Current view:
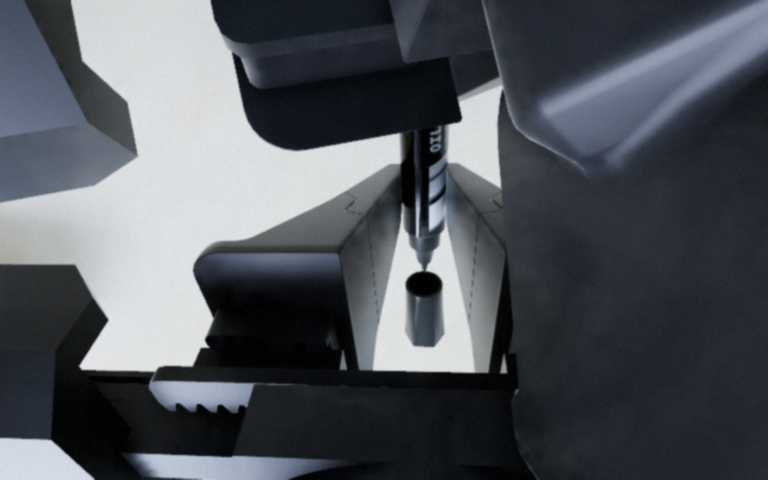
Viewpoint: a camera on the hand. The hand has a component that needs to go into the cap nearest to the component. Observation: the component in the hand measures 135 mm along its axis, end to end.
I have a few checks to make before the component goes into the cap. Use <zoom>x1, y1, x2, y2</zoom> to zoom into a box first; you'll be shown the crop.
<zoom>330, 190, 470, 330</zoom>
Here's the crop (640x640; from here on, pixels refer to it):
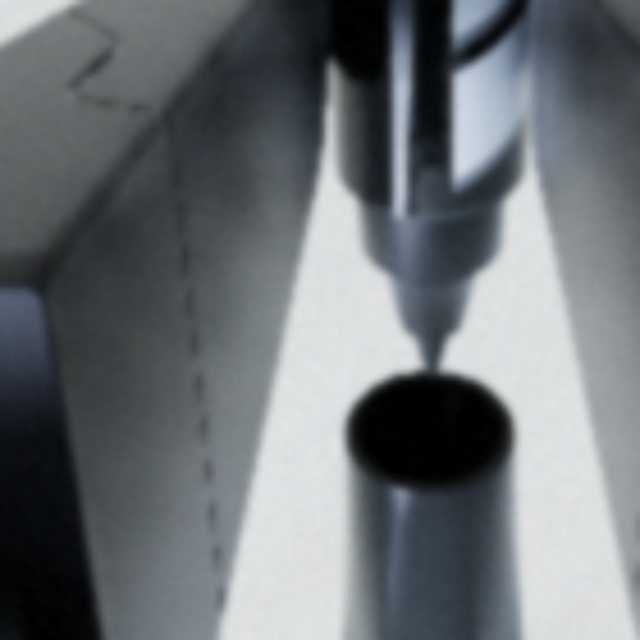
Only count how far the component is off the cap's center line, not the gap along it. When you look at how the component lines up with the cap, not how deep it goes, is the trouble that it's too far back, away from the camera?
No
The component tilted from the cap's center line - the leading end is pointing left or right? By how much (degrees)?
0 degrees
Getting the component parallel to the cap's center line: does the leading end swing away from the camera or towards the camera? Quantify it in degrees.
towards, 1 degree
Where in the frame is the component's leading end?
(431, 370)
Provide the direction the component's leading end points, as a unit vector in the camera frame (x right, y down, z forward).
[0.06, 0.74, 0.67]
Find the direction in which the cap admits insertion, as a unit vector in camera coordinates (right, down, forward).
[0.07, 0.76, 0.65]
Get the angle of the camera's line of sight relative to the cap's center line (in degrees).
44 degrees
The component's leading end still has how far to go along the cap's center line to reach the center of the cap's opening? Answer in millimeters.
9 mm
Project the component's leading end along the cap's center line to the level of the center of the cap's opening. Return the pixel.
(432, 443)
